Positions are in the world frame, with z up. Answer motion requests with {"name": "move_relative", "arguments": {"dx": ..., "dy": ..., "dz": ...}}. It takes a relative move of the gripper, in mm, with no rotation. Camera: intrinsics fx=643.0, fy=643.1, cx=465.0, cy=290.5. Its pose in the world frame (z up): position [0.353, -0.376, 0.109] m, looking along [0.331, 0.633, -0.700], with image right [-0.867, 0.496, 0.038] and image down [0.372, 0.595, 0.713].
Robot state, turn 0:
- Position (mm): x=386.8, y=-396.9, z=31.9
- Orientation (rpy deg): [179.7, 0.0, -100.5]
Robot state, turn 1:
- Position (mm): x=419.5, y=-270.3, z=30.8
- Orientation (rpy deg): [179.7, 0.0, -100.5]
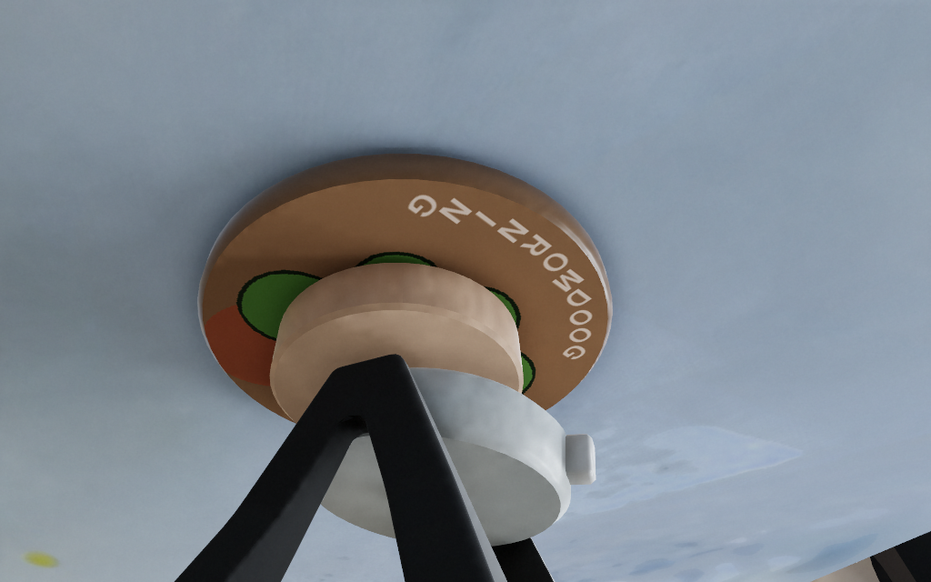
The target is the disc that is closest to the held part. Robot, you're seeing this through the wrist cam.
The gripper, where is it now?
x=419.5, y=-270.3, z=30.8
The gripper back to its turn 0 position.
{"name": "move_relative", "arguments": {"dx": -32.7, "dy": -126.6, "dz": 1.1}}
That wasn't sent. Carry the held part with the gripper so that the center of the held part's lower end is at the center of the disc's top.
{"name": "move_relative", "arguments": {"dx": 6.1, "dy": -8.3, "dz": -8.7}}
